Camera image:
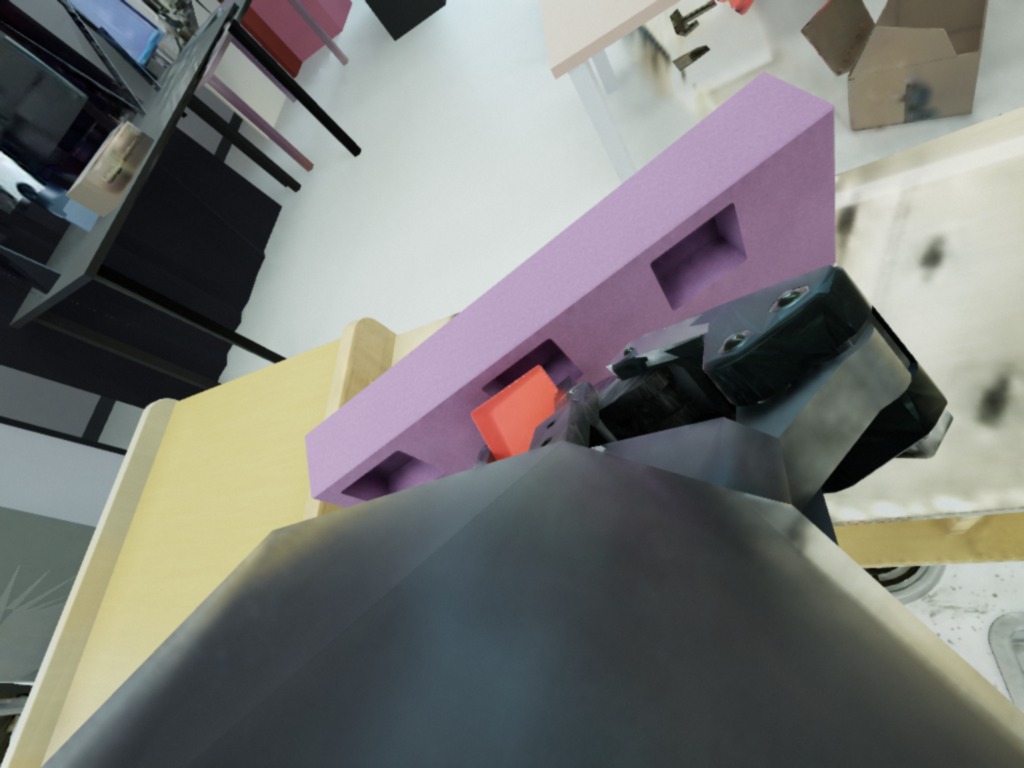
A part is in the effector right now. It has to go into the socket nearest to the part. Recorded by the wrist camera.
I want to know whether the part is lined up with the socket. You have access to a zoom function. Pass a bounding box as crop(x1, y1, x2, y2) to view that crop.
crop(400, 270, 650, 520)
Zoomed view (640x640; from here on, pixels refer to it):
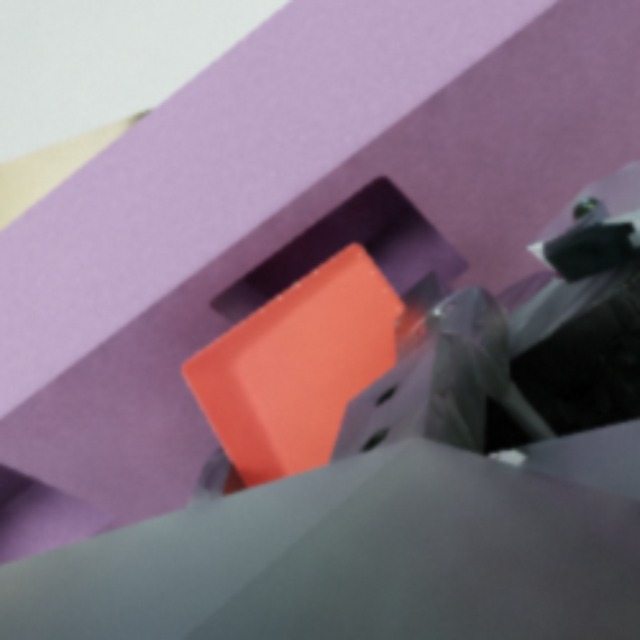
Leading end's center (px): [302, 342]
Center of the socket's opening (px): [344, 284]
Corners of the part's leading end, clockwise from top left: [175, 364], [355, 236], [415, 323], [257, 434]
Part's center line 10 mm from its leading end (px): [335, 394]
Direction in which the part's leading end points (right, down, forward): [-0.45, -0.70, 0.55]
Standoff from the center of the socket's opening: 9.0 mm
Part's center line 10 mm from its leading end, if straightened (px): [328, 395]
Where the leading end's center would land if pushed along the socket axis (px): [281, 298]

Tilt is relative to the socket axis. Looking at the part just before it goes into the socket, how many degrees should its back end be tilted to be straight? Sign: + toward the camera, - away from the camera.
+4°

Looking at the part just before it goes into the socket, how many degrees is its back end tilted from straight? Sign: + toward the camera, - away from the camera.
-4°

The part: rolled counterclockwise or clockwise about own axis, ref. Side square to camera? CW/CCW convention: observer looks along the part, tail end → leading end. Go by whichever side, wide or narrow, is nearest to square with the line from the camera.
Counterclockwise

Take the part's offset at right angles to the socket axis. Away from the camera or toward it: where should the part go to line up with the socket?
Away from it

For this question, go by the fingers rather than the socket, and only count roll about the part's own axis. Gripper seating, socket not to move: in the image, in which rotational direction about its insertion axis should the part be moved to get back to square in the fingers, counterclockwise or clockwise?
Counterclockwise

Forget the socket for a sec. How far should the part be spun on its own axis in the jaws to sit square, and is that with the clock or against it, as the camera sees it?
8 degrees against the clock

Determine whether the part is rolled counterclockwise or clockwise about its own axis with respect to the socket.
Clockwise

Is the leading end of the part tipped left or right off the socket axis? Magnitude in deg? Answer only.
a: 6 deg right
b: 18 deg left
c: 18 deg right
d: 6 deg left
d

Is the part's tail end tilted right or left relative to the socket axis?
Right
